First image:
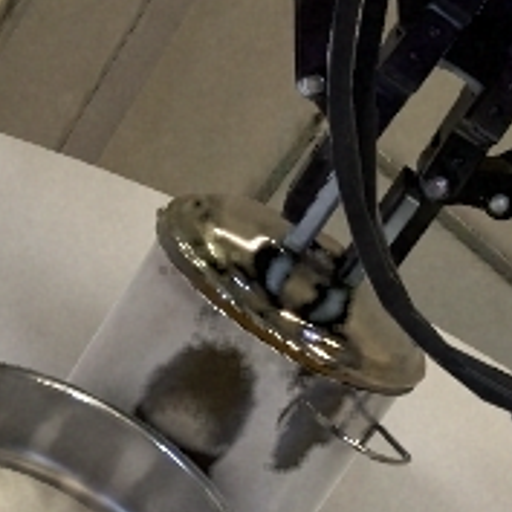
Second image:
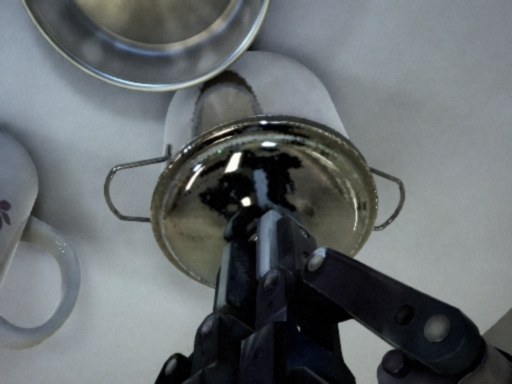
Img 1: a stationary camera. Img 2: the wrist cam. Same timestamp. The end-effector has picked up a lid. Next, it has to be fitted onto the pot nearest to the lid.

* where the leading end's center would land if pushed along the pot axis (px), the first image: (291, 301)
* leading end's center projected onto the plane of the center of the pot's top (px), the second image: (263, 212)
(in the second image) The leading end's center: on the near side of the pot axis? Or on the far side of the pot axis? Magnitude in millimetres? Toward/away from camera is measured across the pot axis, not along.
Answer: 0 mm
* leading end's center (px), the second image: (265, 219)
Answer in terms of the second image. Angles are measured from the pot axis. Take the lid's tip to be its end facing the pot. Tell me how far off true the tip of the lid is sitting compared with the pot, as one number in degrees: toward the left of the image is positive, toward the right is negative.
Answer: -2°
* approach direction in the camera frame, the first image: [-0.56, 0.79, 0.24]
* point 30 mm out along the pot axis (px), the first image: (341, 223)
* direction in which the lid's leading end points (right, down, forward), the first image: [-0.57, 0.77, 0.27]
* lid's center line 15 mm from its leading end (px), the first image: (325, 251)
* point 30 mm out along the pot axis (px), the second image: (273, 263)
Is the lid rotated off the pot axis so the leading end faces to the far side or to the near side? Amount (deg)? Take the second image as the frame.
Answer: far side, 1°
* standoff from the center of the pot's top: 5 mm
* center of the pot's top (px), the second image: (264, 211)
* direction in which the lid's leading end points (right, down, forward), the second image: [-0.06, -0.61, 0.79]
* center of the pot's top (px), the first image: (290, 300)
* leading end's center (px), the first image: (299, 288)
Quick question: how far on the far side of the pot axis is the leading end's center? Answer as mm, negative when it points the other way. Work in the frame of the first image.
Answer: 0
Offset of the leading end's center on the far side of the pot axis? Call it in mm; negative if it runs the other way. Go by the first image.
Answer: 0
